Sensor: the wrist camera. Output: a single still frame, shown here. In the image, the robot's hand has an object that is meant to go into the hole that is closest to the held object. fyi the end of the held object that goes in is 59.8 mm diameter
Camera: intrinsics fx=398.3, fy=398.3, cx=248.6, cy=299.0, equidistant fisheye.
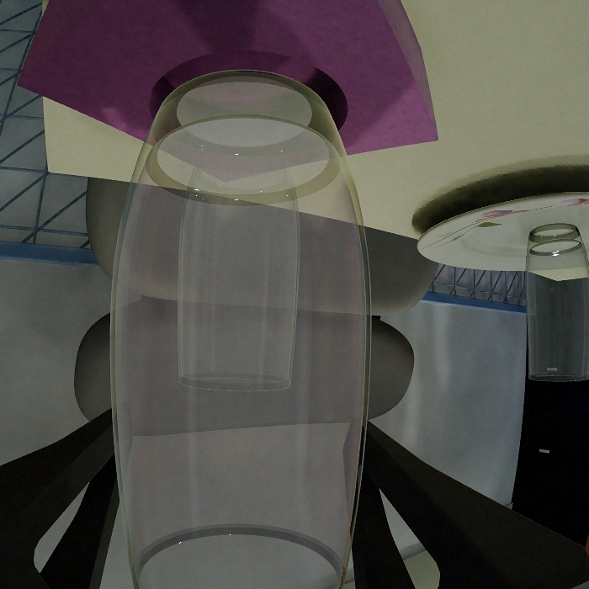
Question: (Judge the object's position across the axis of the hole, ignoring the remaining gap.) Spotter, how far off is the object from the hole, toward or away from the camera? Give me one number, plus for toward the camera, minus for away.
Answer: +3.8 mm
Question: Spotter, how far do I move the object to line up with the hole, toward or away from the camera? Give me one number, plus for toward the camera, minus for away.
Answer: -3.8 mm
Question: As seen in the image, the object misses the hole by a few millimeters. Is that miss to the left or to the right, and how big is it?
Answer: To the left, 1.2 mm
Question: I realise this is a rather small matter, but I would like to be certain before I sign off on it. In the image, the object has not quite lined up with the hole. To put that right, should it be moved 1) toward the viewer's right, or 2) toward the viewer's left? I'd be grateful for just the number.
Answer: 1
